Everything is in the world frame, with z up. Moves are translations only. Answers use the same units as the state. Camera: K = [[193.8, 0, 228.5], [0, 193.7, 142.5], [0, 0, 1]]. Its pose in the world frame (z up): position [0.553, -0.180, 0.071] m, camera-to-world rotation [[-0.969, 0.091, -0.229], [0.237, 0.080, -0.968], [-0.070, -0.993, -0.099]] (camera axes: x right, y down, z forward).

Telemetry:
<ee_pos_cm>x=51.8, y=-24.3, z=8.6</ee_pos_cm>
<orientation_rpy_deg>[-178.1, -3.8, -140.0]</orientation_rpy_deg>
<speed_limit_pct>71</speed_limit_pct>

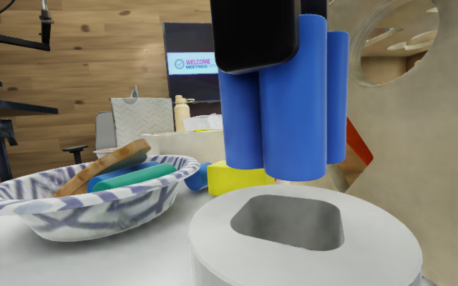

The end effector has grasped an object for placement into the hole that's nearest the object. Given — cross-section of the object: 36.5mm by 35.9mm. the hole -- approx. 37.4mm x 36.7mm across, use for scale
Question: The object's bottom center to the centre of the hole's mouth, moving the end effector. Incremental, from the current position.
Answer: x=0.0, y=0.1, z=-2.1
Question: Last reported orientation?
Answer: [-178.1, -3.8, -140.0]
